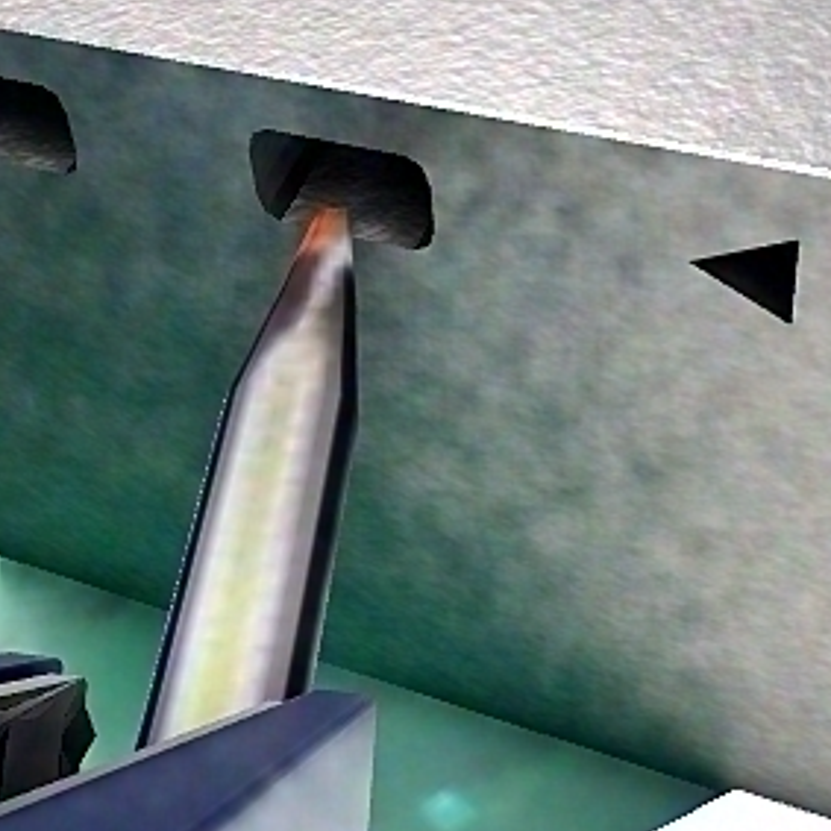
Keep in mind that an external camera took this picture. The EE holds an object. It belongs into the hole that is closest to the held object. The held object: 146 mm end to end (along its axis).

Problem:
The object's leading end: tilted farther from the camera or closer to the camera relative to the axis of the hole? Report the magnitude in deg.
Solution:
Farther, 5 degrees

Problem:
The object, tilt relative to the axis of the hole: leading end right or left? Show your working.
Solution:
Leading end at [335, 211]
30 mm back along its center line: [268, 516]
If it were straight, that would be at [170, 490]
The difference has a component of 96.9 px right
At about 14.27 px/mm, that's 96.9 / 14.27 = 6.8 mm
Its back end leans asin(6.8 / 30) = 13° that way, so its leading end points left
Answer: Left
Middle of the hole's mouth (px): [340, 189]
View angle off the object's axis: 47 degrees
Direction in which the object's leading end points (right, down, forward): [0.24, -0.74, 0.63]
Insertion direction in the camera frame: [0.46, -0.68, 0.56]
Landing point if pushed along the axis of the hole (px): [346, 192]
